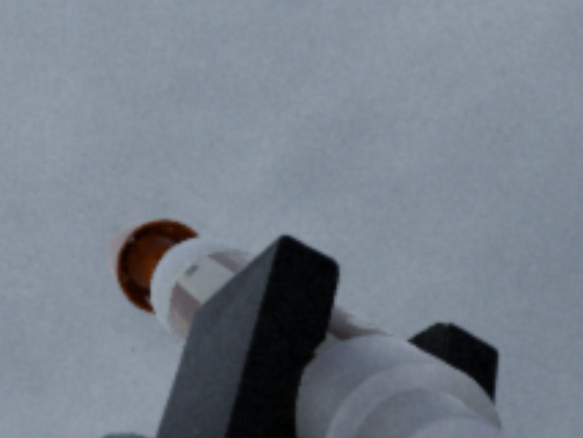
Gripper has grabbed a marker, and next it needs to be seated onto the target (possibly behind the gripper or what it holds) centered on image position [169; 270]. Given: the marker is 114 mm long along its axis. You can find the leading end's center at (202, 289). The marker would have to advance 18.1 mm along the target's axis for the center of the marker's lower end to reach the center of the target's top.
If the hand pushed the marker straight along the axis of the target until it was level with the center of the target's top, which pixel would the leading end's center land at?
(180, 277)
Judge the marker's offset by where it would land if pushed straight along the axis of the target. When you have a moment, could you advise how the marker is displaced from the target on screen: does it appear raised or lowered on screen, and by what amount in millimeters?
Lowered, 1.3 mm
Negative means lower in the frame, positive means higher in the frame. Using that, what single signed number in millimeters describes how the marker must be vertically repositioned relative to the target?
+1.3 mm
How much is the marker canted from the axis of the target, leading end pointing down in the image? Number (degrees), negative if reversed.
-2
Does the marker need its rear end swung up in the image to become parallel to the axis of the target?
yes
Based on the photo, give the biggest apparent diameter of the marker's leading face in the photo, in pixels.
107 px
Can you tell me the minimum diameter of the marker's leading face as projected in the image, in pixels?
102 px
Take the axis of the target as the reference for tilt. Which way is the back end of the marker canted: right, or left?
It's canted left.
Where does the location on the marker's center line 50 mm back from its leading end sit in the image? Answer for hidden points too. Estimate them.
(283, 353)
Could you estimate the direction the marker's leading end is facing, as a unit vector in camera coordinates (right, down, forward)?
[-0.21, -0.11, 0.97]
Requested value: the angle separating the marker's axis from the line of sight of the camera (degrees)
15°
